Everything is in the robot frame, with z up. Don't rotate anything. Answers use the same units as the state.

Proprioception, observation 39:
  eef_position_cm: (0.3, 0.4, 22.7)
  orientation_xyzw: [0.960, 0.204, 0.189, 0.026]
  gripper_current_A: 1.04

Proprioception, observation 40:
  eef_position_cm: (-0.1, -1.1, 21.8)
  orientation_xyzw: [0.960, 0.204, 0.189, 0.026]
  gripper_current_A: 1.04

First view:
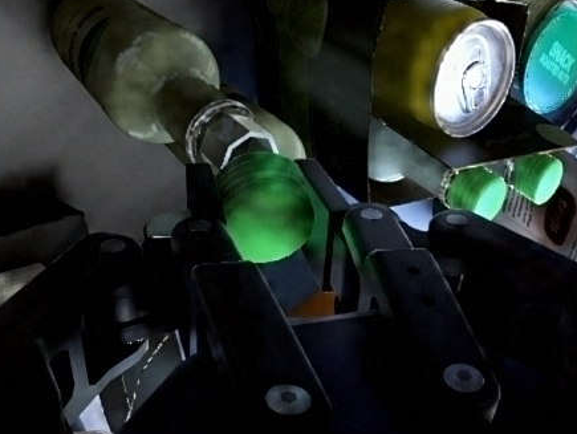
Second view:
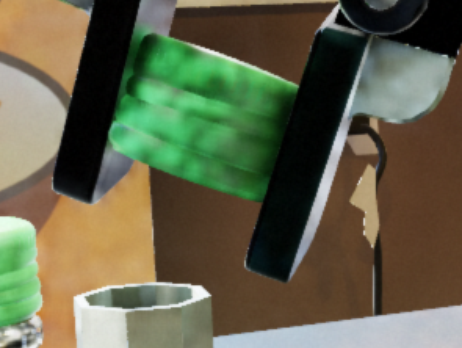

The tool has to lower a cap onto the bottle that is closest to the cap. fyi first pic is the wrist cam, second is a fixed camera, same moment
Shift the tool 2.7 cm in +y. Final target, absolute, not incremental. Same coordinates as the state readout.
(-0.1, 1.6, 21.8)

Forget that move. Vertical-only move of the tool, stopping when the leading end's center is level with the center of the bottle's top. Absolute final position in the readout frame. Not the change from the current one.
(-0.1, -1.1, 20.0)
